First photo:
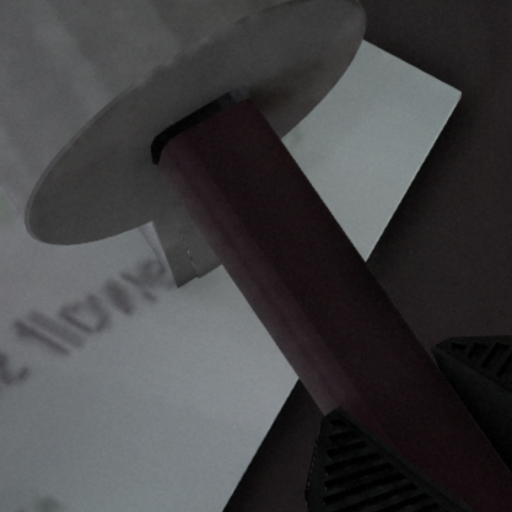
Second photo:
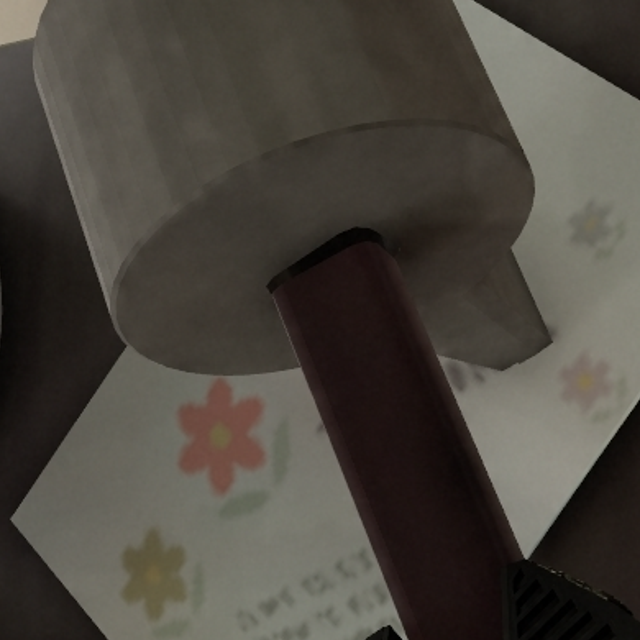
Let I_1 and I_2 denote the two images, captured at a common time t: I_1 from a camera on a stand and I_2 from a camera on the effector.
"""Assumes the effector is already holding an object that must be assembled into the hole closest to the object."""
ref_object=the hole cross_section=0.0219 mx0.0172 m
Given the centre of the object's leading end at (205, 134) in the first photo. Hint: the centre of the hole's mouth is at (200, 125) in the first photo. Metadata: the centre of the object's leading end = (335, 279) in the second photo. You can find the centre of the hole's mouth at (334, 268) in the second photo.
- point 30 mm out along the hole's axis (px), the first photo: (286, 250)
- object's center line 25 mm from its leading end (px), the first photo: (277, 239)
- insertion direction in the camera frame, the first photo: [-0.56, -0.79, 0.24]
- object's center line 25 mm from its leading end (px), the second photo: (387, 405)
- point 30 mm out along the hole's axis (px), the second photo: (393, 418)
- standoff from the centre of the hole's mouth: 2.3 mm
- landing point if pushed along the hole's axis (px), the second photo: (331, 268)
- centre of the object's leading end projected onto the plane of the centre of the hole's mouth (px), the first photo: (199, 125)
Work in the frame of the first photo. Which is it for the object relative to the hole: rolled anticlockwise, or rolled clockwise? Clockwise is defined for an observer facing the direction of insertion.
clockwise
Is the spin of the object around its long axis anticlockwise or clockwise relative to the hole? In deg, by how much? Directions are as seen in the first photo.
9 degrees clockwise
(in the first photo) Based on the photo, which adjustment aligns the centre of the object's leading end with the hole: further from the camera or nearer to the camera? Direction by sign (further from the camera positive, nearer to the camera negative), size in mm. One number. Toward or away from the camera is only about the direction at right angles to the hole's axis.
0.6
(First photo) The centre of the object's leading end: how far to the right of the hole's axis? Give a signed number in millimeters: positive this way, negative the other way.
-0.2
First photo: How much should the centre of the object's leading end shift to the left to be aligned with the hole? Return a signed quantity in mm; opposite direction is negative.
-0.2
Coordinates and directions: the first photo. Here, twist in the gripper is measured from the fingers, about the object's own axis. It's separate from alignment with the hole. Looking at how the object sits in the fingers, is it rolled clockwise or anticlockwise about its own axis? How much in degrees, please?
6 degrees clockwise
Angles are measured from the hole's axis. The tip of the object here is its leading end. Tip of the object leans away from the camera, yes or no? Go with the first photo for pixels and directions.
No
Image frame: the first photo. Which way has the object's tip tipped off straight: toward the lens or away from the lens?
Toward the lens, by 2°.
